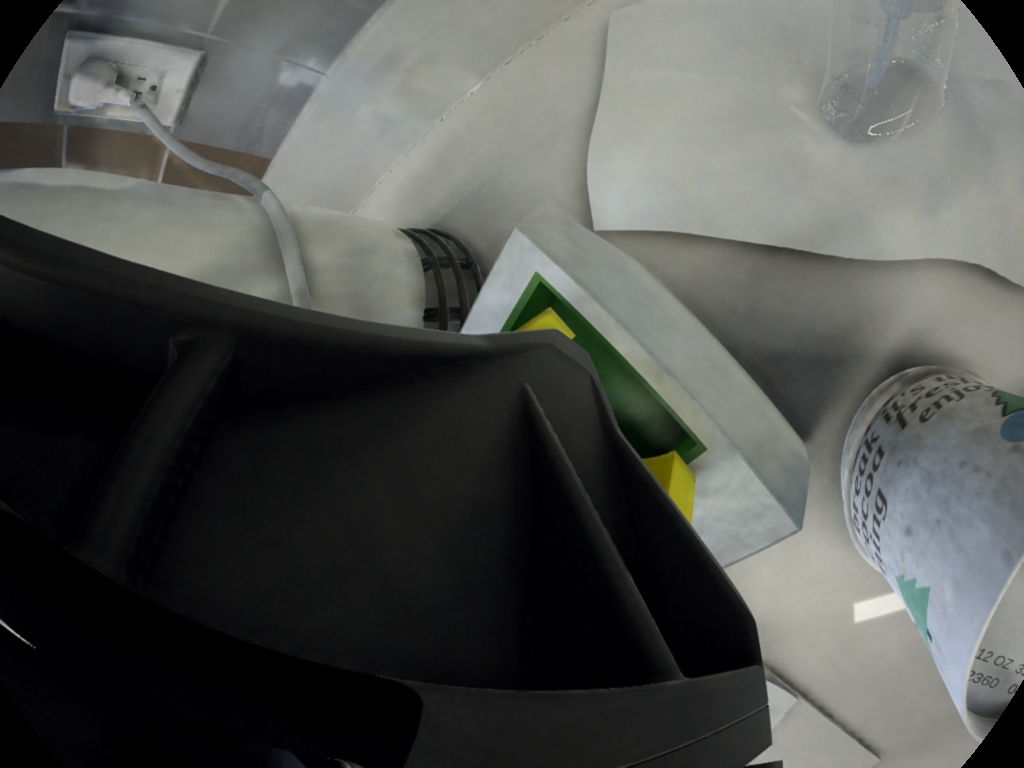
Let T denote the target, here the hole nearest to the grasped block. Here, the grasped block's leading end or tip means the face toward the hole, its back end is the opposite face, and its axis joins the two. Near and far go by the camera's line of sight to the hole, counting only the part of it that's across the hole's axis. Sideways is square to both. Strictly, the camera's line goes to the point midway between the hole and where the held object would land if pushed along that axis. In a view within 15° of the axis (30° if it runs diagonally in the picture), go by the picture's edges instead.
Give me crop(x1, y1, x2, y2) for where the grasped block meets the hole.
crop(430, 240, 830, 640)
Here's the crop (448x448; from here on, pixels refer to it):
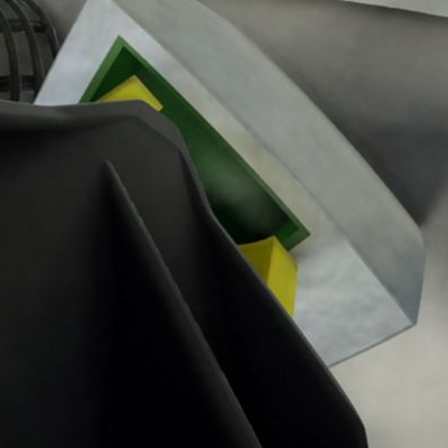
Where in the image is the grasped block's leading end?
(177, 205)
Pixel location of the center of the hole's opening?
(174, 172)
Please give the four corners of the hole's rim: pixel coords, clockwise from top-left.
(123, 45), (299, 228), (216, 289), (72, 128)
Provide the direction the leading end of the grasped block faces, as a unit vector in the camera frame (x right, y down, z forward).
[0.42, -0.37, 0.83]
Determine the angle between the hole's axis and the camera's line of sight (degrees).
38.1
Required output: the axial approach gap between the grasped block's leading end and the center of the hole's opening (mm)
8.6
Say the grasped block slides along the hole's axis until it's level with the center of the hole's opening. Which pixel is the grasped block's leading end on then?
(193, 192)
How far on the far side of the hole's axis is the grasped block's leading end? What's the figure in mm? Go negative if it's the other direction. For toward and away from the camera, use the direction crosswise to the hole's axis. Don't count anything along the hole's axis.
-1.2
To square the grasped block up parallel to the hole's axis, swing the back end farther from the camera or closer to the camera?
Farther
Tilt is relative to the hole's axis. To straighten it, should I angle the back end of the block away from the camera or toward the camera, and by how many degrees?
Away from the camera, 10.8 degrees
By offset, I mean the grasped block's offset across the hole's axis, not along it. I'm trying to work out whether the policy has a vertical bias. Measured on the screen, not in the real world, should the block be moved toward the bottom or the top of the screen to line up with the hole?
Top
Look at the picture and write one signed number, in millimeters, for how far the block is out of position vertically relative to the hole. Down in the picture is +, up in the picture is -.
+7.3 mm
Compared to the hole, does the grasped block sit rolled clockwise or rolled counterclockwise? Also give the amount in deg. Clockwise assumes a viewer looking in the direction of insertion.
8.5° clockwise
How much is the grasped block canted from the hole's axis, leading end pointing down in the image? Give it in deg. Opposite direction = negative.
-10.4
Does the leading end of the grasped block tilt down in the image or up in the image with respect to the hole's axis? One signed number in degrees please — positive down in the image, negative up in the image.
-10.4
